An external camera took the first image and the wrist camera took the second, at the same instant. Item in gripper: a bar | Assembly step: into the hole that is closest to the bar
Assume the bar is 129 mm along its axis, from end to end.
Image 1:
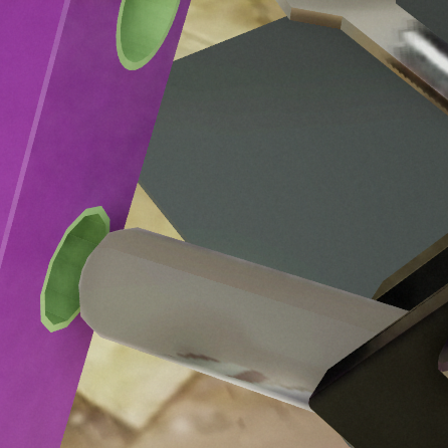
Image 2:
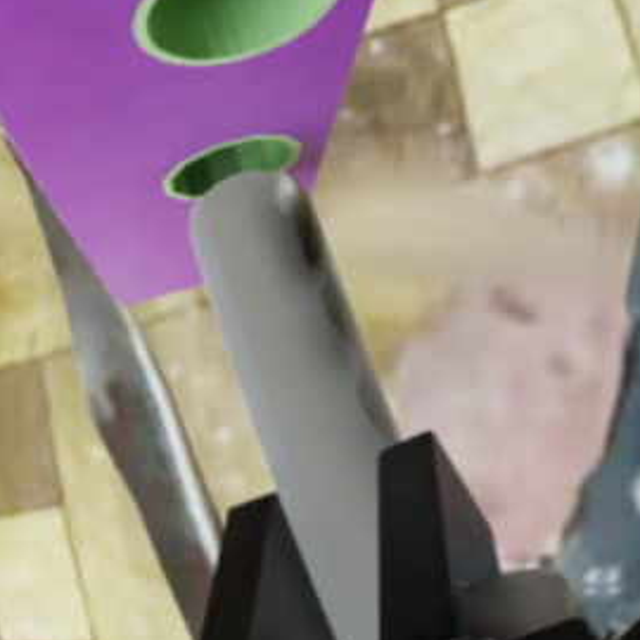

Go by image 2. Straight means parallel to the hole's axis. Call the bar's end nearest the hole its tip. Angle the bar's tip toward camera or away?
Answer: toward

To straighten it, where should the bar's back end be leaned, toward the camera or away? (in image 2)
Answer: It should be leaned away from the camera.
